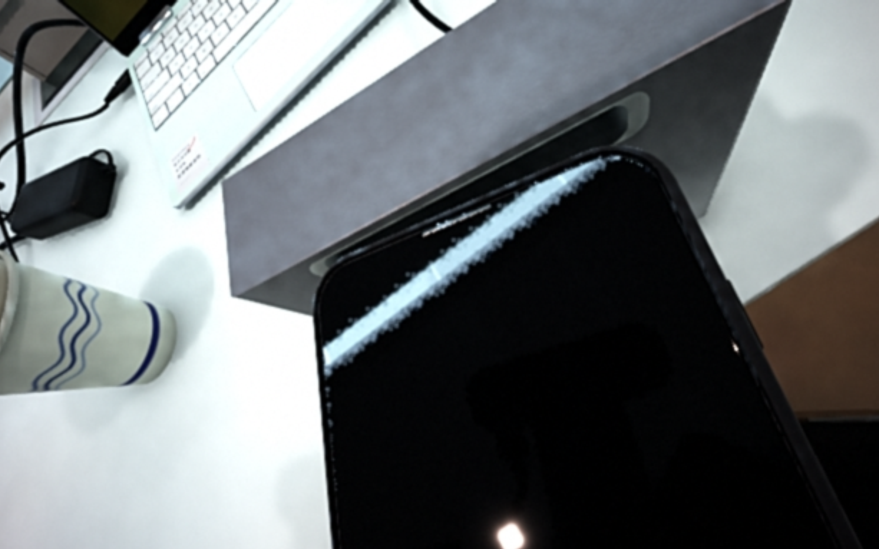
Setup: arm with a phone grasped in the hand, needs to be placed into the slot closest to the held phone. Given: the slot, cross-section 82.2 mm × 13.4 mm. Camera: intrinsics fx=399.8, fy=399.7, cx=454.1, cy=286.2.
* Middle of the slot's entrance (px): (464, 203)
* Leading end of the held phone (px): (460, 213)
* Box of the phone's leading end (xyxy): [326, 133, 613, 271]
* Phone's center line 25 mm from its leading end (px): (486, 319)
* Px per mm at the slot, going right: 4.0
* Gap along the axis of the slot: 7.8 mm
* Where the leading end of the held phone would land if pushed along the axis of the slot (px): (450, 185)
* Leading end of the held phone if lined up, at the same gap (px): (473, 229)
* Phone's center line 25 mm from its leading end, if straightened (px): (496, 316)

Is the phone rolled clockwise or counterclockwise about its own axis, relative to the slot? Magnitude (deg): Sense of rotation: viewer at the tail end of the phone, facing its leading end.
0°

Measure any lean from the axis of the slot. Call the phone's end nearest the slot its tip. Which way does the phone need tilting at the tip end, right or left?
Left

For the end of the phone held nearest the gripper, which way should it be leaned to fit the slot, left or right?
right

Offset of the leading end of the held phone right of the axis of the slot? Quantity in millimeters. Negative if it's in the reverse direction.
-1.7

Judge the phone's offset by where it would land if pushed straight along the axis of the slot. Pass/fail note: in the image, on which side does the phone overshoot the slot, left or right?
Left

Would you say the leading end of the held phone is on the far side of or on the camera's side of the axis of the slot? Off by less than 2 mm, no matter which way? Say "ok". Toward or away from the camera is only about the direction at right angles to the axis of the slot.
Camera's side

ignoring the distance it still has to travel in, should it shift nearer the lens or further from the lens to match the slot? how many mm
further from the lens, 8.8 mm
